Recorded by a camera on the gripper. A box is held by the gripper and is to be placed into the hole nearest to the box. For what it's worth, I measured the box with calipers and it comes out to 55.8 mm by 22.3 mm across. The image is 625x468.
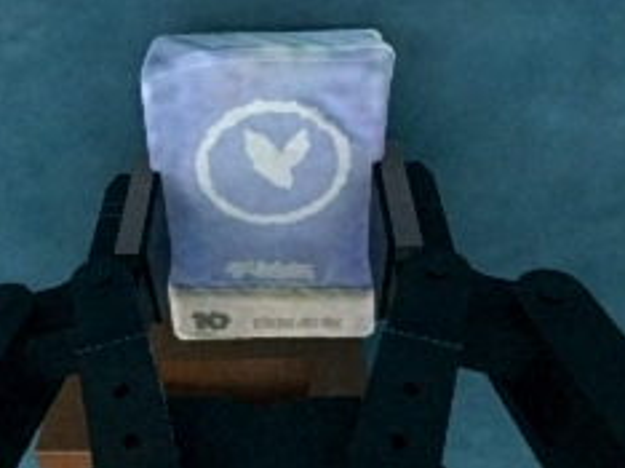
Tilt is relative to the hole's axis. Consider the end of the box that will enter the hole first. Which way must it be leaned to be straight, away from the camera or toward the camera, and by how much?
Away from the camera, 7°
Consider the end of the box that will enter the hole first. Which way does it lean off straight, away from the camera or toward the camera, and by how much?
Toward the camera, 7°
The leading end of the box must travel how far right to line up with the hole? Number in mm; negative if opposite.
-18.8
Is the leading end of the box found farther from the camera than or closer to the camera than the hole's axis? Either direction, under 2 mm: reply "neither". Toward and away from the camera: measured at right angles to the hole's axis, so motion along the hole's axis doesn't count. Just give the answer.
neither
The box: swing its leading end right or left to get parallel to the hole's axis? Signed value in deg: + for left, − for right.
-2
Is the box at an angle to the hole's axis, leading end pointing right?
No
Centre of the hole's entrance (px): (213, 392)
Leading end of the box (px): (270, 318)
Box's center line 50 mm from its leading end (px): (265, 150)
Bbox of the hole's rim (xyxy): [120, 358, 312, 428]
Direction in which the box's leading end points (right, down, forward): [0.07, 0.83, 0.55]
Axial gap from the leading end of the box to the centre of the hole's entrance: 29.1 mm
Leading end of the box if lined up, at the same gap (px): (203, 326)
